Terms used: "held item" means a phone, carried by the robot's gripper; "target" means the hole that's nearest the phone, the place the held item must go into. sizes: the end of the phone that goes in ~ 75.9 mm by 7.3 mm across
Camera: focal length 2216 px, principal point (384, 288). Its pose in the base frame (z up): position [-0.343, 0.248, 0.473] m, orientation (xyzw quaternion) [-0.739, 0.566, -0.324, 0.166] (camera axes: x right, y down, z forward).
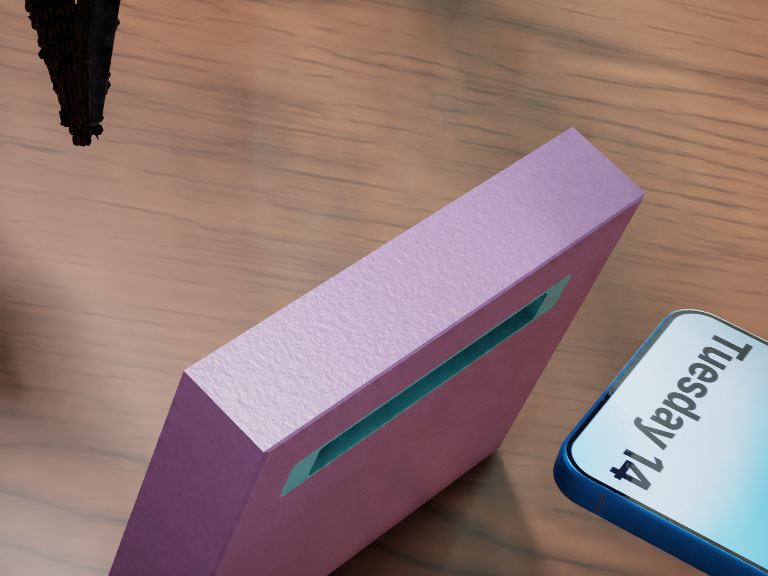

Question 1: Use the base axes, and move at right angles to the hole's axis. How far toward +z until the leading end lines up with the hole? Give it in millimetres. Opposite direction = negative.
-30.1
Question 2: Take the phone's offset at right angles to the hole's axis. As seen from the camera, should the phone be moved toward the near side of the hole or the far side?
far
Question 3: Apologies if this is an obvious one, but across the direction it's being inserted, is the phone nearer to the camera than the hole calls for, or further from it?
nearer
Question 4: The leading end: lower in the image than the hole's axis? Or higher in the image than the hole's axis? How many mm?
Higher, 27.3 mm
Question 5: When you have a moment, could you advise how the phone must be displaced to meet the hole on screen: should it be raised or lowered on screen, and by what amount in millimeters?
Lowered, 27.3 mm
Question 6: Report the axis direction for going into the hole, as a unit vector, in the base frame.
[0.58, 0.82, 0.00]
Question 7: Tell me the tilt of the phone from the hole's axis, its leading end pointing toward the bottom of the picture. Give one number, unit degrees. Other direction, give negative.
16.0
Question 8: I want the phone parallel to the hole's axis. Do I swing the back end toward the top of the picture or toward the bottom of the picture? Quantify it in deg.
Down, 16.0 degrees
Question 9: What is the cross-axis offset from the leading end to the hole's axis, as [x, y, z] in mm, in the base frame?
[-8.2, 5.8, -30.1]
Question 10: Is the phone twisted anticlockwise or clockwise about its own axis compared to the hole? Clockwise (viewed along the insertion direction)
Clockwise
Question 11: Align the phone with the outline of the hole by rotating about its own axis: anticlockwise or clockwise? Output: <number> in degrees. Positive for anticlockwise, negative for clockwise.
8.8
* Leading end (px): (612, 385)
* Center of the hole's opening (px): (433, 380)
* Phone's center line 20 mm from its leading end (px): (693, 427)
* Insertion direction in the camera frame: [-0.69, -0.67, 0.28]
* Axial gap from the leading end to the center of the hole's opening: 34.0 mm
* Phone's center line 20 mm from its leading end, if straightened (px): (678, 447)
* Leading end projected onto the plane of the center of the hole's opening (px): (503, 281)
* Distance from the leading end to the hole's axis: 31.8 mm
